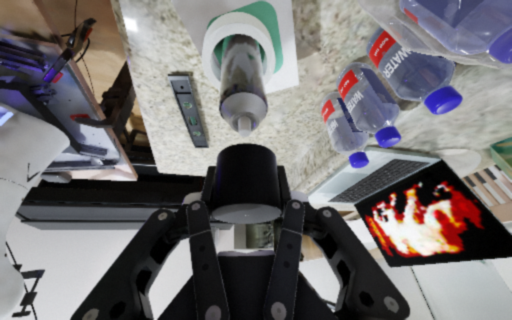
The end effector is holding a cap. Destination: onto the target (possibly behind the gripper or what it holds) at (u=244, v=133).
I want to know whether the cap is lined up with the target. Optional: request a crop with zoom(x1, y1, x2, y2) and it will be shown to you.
zoom(190, 90, 310, 210)
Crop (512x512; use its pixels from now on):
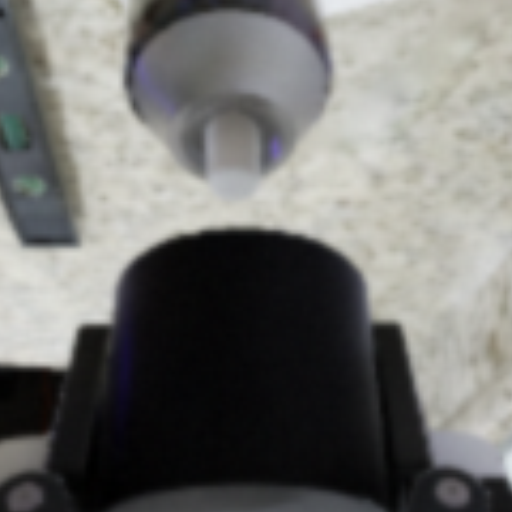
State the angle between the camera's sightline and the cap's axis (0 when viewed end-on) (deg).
57.4°
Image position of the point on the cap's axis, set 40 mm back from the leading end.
(243, 494)
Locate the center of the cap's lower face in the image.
(242, 303)
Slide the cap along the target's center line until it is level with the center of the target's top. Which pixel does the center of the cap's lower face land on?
(237, 191)
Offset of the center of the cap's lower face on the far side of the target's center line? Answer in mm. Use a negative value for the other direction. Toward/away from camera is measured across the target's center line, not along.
1.7
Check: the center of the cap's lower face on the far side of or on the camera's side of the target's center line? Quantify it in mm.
far side, 1.7 mm
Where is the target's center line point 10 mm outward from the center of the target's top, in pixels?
(235, 221)
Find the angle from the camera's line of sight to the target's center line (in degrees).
48.9°
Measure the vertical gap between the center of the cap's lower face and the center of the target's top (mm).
30.0 mm
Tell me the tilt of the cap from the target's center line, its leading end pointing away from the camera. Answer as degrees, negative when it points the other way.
-0.1
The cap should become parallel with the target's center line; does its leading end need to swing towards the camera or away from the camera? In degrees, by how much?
away, 0.1°
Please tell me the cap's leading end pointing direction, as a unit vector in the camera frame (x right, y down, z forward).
[-0.03, -0.84, 0.54]
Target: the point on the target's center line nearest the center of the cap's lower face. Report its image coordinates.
(238, 299)
